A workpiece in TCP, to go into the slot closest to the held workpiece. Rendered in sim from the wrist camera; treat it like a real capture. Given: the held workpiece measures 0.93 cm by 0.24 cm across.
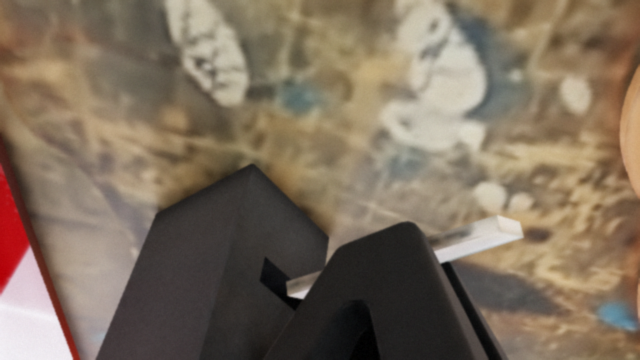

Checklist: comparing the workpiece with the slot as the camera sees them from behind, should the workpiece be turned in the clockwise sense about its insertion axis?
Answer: Yes
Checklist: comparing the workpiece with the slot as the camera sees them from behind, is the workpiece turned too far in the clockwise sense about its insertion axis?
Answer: No
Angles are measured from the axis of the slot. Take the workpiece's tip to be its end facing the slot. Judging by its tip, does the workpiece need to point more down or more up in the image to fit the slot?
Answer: down
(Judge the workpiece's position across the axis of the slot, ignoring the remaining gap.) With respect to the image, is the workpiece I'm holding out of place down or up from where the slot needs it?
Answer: down
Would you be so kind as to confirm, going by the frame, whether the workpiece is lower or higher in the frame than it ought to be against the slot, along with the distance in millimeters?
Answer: Lower, 2 mm
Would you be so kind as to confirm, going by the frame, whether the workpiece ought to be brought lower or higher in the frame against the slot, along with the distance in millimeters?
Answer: Higher, 2 mm
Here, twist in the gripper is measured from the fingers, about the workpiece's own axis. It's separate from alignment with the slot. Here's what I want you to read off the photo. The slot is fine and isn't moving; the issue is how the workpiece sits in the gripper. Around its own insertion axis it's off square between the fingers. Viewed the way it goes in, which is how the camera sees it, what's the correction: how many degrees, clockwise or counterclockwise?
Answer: 24.0 degrees clockwise
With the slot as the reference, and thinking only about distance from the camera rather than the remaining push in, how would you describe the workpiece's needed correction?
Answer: Further from the camera
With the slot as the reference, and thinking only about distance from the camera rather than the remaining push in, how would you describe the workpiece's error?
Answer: Closer to the camera than the target
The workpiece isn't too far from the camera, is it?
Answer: No, it isn't.
